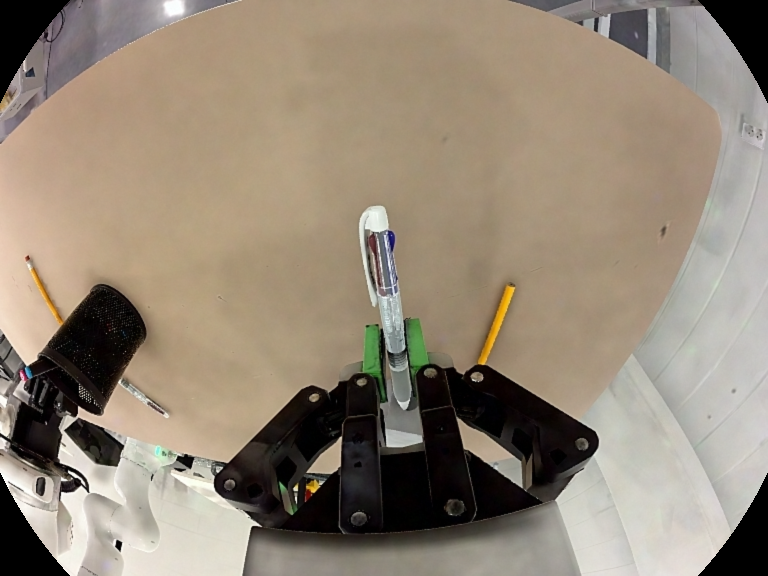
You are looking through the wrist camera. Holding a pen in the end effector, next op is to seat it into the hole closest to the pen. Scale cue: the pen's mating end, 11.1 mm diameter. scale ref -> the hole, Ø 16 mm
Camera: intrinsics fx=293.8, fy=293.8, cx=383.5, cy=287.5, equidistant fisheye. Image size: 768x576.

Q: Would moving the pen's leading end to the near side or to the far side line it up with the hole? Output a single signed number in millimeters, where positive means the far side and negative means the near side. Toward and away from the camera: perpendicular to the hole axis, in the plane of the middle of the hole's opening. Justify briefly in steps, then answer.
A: Leading end at (404, 407), hole at (408, 400)
Gap along the axis ≈ 2.4 mm
Pushed straight in, it lands at (404, 409)
Its miss has a component of 9.5 px to the near side
Scale that way ≈ 1.29 px/mm
Offset = 9.5 / 1.29 = 7.4 mm
Answer: 7.4

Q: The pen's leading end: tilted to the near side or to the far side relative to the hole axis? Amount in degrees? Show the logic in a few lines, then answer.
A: Leading end at (404, 407)
50 mm back along its center line: (398, 364)
If it were straight, that would be at (414, 379)
The difference has a component of 10.3 px to the far side
At about 1.57 px/mm, that's 10.3 / 1.57 = 6.6 mm
Its tail end leans asin(6.6 / 50) = 8° that way, so its leading end points to the near side
Answer: near side, 8°

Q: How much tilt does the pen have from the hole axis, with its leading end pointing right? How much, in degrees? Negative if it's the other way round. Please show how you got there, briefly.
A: Leading end at (404, 407)
50 mm back along its center line: (398, 364)
If it were straight, that would be at (414, 379)
The difference has a component of 19.9 px left
At about 1.77 px/mm, that's 19.9 / 1.77 = 11.2 mm
Its tail end leans asin(11.2 / 50) = 13° that way, so its leading end points right
Answer: 13

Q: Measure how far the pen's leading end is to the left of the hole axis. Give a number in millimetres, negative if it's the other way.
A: 0.8

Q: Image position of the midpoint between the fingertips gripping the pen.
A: (395, 338)
